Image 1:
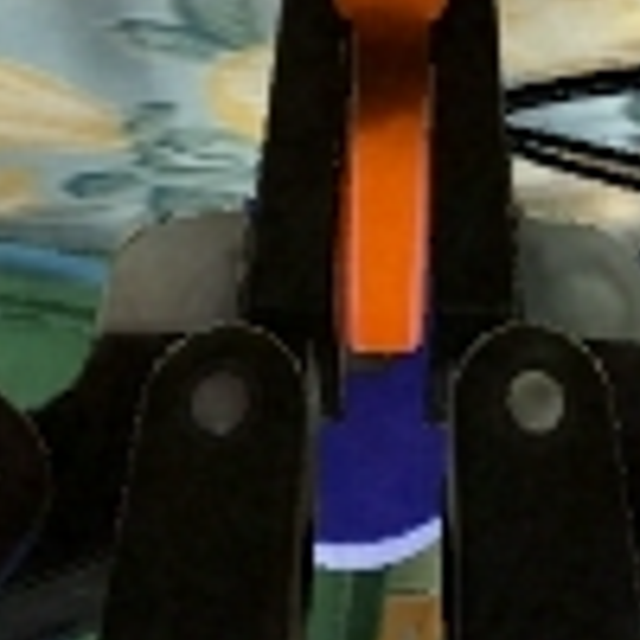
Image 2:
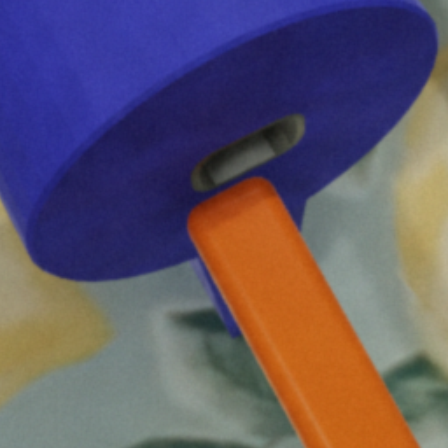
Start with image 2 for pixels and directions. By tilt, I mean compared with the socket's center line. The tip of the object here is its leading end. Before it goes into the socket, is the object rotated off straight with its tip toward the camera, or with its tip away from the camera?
It's rotated with its tip toward the camera.
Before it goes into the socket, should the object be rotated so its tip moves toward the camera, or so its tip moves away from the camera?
It should be rotated so its tip moves away from the camera.
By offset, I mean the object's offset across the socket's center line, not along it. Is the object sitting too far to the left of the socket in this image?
Yes
